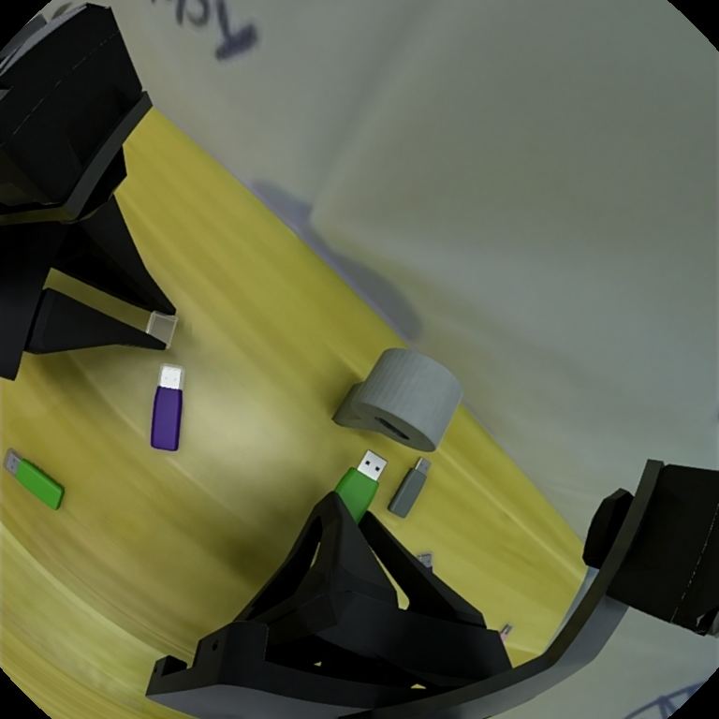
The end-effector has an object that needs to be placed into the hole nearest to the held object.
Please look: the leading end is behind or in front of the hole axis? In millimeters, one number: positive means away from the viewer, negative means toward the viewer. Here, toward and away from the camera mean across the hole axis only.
5
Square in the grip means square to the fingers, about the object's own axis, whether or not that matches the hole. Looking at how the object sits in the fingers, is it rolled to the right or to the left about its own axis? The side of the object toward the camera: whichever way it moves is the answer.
Left
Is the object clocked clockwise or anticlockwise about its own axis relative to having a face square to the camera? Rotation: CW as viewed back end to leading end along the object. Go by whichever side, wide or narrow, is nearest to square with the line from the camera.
Clockwise
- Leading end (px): (377,455)
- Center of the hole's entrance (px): (392,428)
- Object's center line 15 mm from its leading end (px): (361,481)
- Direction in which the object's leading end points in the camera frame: [0.51, -0.78, 0.37]
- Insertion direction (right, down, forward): [0.51, -0.78, 0.36]
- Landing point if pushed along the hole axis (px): (391,430)
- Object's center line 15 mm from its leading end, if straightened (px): (361,481)
